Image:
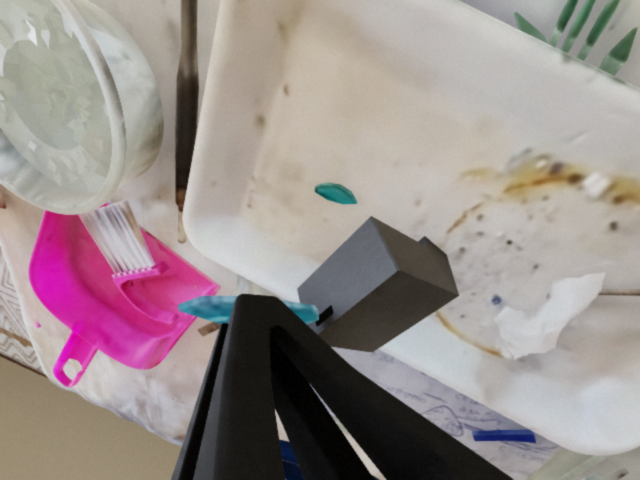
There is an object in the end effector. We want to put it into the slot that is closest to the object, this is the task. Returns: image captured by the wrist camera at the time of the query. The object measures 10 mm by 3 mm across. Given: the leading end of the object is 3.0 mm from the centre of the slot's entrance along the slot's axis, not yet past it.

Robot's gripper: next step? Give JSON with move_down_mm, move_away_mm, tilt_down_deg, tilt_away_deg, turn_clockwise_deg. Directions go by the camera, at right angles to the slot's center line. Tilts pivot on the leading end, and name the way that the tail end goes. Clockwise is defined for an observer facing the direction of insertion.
{"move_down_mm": -0.4, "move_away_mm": 0.2, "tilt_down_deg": -6, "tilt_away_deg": 1, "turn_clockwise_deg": 21}
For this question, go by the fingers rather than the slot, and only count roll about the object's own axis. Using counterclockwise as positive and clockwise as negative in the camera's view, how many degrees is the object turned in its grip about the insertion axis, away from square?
+12°
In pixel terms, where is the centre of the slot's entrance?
[323, 316]
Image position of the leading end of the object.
[318, 315]
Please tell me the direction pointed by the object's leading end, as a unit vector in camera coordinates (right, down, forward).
[0.77, 0.22, 0.60]
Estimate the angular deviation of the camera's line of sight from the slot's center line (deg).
50°
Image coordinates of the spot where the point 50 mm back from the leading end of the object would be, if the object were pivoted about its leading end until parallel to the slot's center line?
[187, 287]
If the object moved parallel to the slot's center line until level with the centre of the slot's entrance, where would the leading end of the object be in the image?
[324, 317]
